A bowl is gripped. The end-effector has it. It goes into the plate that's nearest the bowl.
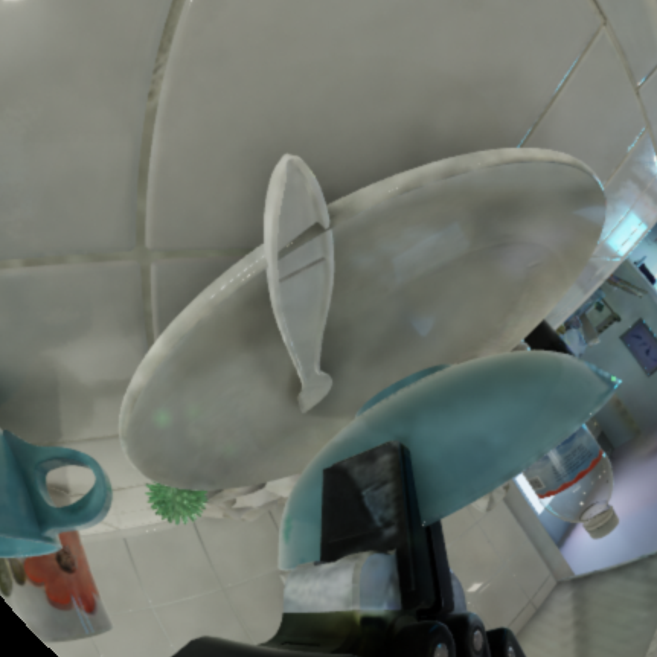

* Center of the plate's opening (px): (405,386)
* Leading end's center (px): (407,396)
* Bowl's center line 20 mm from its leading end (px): (429,436)
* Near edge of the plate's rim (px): (321,234)
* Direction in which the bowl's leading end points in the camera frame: [-0.44, -0.71, 0.55]
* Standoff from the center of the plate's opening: 4.2 mm
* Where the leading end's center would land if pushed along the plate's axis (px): (402,388)
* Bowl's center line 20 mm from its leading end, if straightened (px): (431,436)

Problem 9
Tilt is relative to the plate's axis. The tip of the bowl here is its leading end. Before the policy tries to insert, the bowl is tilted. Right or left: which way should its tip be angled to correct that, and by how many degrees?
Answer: Left, 2.1 degrees

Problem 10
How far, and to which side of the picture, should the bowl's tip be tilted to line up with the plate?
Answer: 2.1° to the left

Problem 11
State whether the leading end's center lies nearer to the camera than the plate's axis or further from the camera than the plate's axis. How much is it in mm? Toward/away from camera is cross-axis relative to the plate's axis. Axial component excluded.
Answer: Can't tell exactly from this view: probably between 0.0 mm and 12.0 mm further. I'd look again from closer, or from another side.

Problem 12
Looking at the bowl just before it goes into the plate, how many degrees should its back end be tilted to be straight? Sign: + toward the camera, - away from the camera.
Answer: -4.2°

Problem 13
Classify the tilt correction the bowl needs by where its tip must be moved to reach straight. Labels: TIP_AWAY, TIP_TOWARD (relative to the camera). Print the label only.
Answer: TIP_TOWARD
